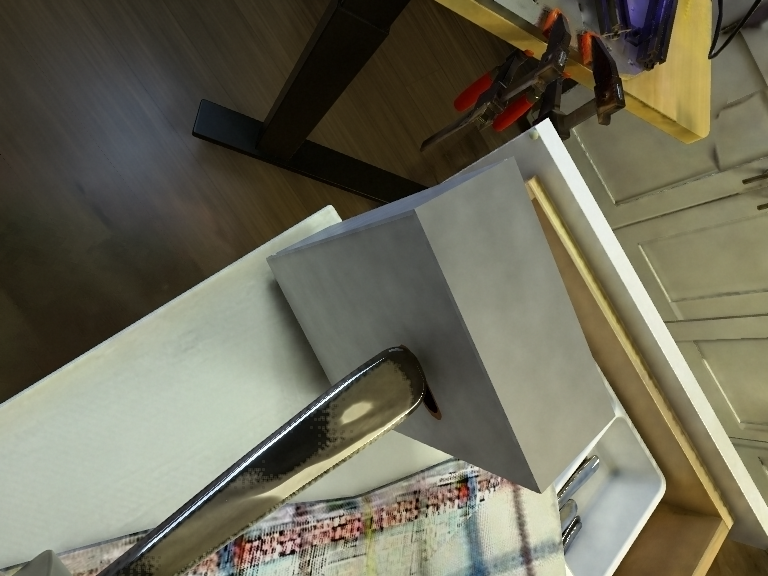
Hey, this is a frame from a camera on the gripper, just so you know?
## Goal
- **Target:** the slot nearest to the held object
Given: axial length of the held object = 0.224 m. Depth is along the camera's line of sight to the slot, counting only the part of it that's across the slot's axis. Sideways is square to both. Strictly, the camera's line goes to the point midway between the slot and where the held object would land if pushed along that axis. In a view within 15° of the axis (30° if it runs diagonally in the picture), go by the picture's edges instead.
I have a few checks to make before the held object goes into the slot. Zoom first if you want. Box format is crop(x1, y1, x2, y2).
crop(200, 206, 570, 576)
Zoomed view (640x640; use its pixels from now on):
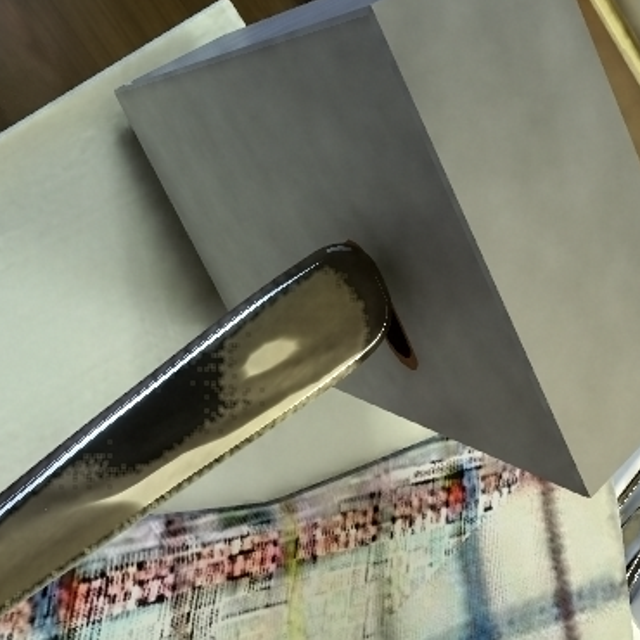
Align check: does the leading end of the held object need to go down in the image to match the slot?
Yes
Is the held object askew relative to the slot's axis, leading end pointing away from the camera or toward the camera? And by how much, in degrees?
3 degrees away
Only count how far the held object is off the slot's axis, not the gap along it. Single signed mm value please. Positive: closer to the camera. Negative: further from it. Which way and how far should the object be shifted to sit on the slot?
-9.2
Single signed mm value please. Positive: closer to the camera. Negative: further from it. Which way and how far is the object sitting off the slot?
9.2
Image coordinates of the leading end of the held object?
(380, 276)
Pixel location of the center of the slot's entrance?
(380, 305)
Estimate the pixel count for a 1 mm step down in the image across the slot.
6.0
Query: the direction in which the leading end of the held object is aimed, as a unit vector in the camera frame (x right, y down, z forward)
[0.75, -0.45, 0.49]
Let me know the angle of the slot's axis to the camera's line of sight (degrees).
66
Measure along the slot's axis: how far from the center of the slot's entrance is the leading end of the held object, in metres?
0.0011 m
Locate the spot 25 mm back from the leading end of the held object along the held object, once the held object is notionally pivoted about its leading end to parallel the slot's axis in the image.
(255, 368)
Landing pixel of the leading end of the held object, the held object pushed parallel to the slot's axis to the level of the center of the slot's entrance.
(385, 273)
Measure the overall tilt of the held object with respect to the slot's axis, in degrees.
3
